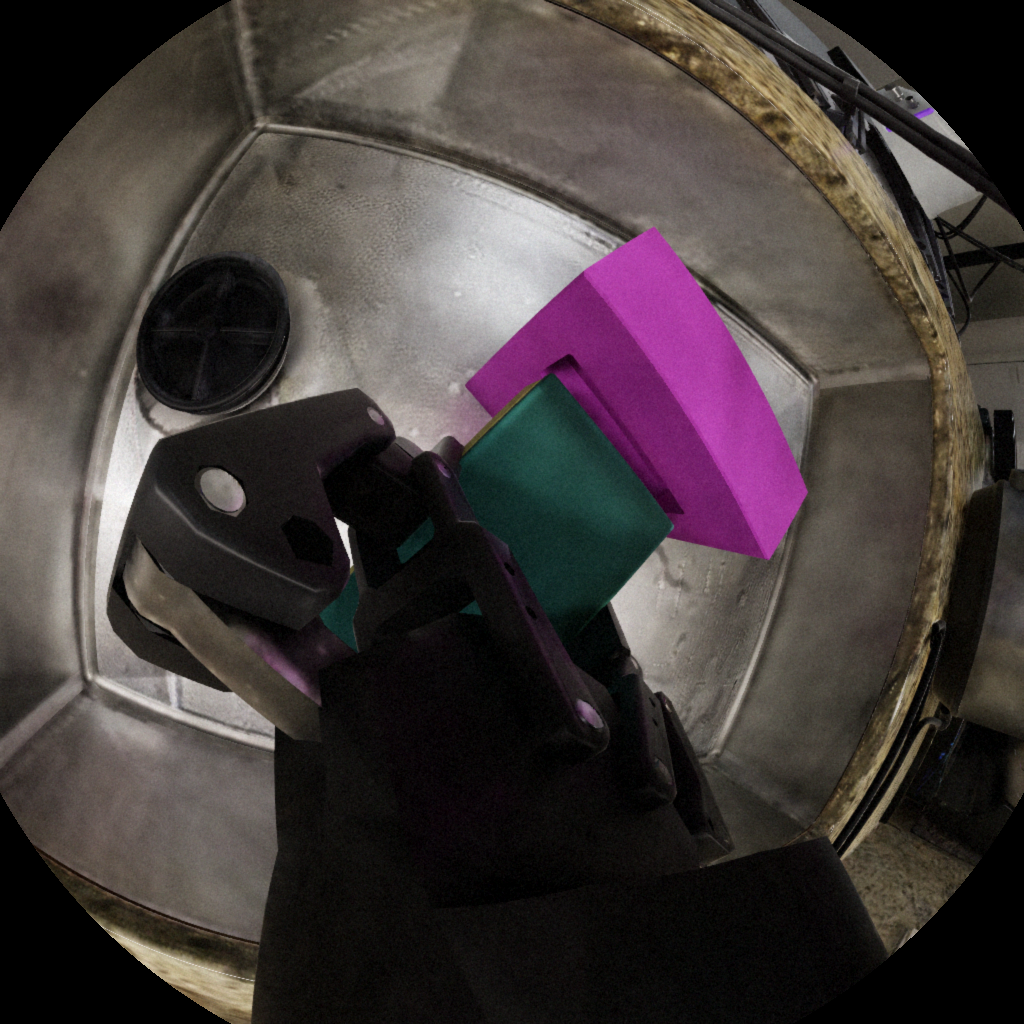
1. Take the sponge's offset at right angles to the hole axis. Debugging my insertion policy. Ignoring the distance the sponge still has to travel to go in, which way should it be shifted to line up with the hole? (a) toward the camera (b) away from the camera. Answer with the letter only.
b
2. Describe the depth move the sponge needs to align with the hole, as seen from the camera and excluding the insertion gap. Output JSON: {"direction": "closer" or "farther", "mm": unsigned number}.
{"direction": "farther", "mm": 2}
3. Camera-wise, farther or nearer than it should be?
Nearer
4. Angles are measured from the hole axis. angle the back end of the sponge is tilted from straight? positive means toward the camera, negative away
-6°
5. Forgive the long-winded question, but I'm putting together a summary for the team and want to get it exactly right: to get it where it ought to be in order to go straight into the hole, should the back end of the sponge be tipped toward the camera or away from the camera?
Toward
